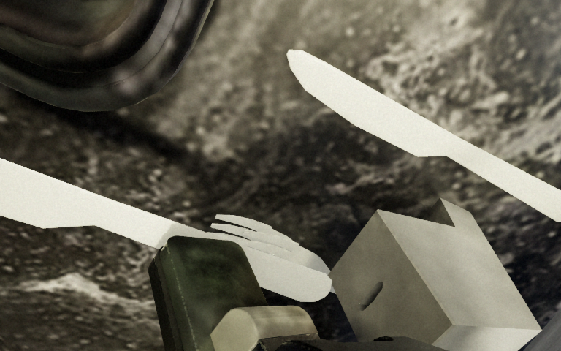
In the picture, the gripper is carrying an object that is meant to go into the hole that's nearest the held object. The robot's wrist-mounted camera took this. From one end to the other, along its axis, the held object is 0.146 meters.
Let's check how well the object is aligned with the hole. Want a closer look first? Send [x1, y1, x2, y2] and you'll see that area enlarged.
[220, 131, 440, 351]
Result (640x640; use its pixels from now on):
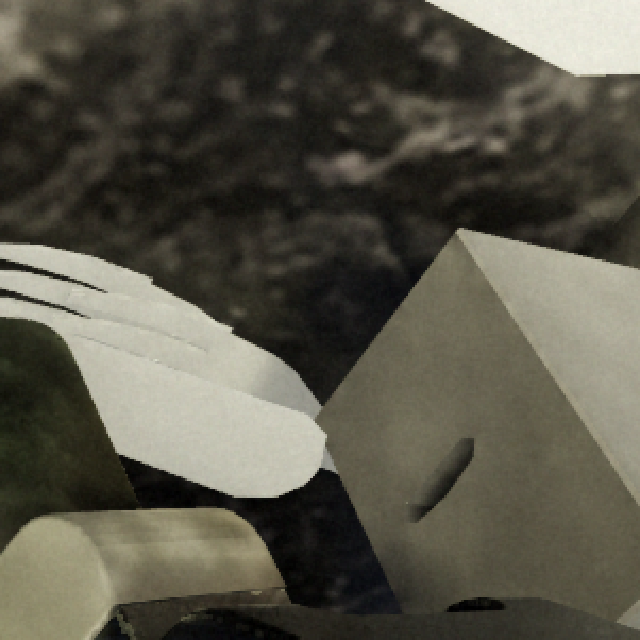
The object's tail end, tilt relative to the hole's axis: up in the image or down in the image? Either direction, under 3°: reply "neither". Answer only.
up
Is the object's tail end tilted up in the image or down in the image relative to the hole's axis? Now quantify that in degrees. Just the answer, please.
10.6° up
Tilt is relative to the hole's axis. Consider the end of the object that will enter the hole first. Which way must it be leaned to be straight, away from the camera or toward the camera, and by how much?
Away from the camera, 3.3°
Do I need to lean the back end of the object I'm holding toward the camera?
Yes.
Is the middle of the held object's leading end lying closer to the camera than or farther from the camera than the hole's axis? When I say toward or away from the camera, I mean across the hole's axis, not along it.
closer
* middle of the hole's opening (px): (439, 483)
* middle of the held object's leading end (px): (312, 470)
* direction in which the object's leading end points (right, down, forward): [0.85, 0.37, 0.38]
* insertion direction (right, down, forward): [0.85, 0.21, 0.49]
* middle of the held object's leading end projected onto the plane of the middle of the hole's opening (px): (463, 485)
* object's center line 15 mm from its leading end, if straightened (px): (189, 459)
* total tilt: 11.1°
